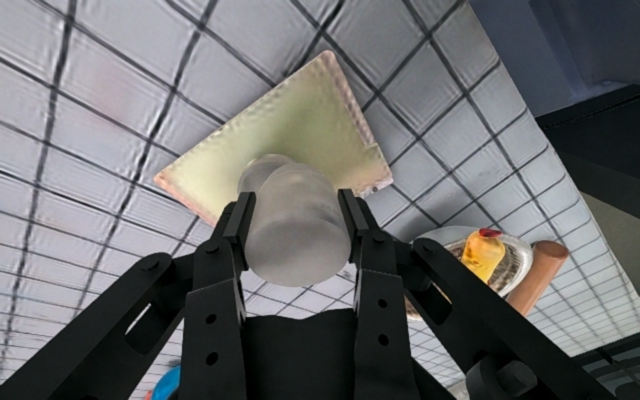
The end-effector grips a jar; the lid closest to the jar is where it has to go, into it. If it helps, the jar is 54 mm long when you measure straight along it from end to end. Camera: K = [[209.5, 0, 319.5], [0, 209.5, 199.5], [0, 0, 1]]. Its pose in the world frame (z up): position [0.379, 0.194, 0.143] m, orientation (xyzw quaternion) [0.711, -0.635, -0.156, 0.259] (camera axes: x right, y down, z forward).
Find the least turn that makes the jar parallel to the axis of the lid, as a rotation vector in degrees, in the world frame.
[0, 0, 0]

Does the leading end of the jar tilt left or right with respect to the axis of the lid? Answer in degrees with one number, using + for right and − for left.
0

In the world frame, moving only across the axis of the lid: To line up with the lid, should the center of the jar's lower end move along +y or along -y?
+y

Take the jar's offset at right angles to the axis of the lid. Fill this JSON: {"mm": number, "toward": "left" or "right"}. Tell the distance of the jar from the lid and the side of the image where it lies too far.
{"mm": 15, "toward": "right"}

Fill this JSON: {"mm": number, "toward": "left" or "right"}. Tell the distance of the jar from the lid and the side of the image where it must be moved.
{"mm": 15, "toward": "left"}

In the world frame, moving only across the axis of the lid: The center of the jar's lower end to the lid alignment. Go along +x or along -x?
-x

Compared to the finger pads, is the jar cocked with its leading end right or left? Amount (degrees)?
0 degrees

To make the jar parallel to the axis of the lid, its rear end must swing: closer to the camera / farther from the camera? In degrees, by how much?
0 degrees

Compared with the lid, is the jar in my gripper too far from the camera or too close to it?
It's too close to the camera.

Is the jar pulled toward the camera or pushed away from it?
pulled

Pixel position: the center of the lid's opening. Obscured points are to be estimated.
[274, 194]

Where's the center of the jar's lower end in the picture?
[297, 192]

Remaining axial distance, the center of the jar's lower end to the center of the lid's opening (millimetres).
2 mm

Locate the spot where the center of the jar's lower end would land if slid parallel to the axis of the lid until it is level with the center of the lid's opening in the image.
[297, 190]
